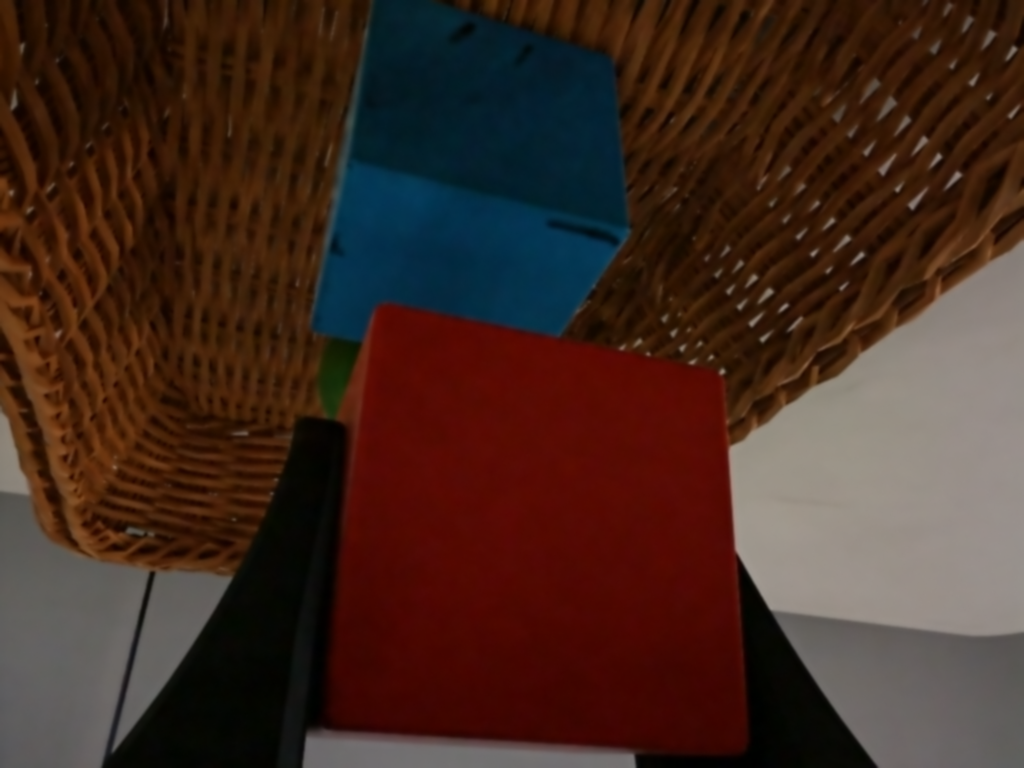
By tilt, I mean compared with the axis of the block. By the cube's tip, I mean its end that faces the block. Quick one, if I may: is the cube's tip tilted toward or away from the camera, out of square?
Toward
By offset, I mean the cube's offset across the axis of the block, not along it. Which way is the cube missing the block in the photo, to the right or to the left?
It's missing it to the right.
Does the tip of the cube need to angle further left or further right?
Further left
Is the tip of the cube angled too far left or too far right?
Too far right
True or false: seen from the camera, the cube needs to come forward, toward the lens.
False
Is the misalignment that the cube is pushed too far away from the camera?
No
